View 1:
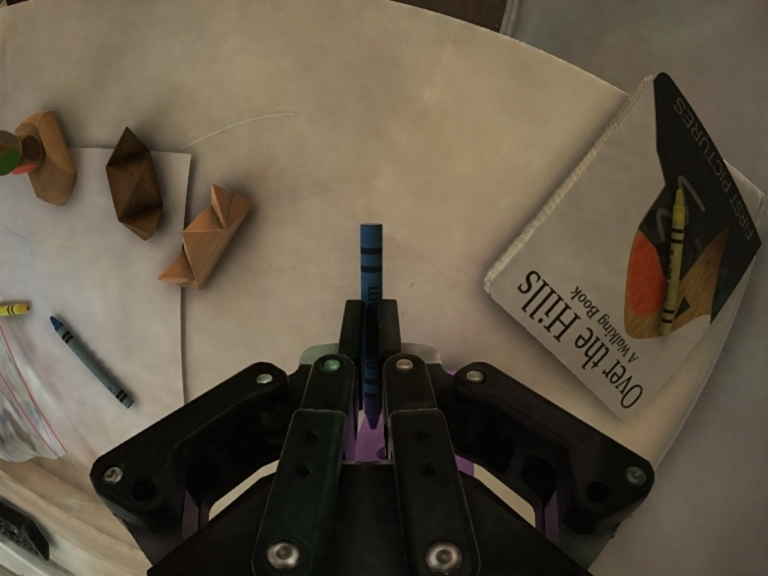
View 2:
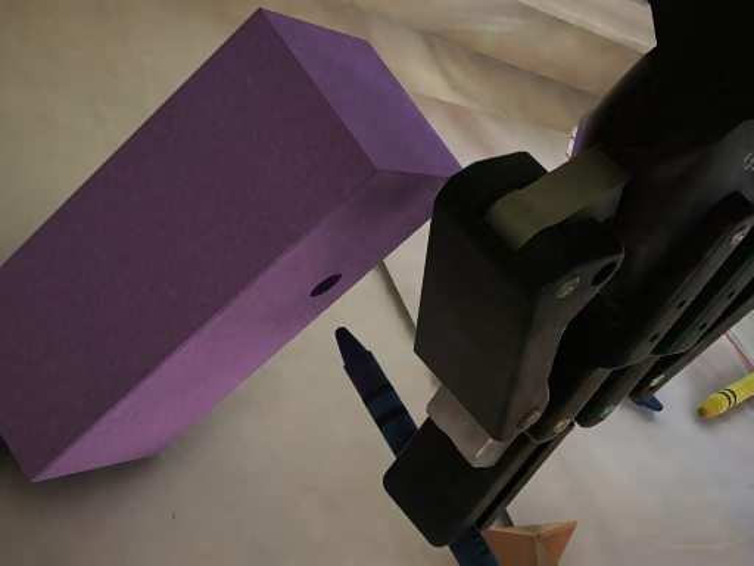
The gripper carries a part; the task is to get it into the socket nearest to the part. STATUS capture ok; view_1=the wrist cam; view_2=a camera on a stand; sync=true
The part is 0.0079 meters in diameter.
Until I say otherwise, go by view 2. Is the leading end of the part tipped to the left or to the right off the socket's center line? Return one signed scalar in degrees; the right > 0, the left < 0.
4
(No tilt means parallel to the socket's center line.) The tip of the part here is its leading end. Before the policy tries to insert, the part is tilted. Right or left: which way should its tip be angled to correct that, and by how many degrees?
Left, 4 degrees
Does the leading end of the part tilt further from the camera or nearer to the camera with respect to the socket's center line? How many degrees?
3° further
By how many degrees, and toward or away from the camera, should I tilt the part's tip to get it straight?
3 degrees, toward the camera.
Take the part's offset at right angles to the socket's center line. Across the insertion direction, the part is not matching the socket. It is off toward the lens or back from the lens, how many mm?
Back from the lens, 8 mm.
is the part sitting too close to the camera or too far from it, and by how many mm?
too far from the camera, 8 mm
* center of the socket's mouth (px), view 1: [386, 453]
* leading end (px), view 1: [373, 428]
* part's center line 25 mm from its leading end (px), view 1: [372, 378]
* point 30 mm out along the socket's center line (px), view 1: [380, 395]
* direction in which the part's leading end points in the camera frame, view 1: [0.00, 0.97, 0.26]
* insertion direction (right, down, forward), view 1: [0.09, 0.96, 0.28]
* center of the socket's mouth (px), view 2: [325, 285]
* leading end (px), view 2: [338, 328]
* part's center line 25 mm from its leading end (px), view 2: [390, 415]
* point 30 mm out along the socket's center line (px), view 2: [397, 388]
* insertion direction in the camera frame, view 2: [-0.56, -0.79, 0.25]
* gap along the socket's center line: 8 mm
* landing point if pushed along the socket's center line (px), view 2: [319, 300]
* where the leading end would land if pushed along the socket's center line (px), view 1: [375, 443]
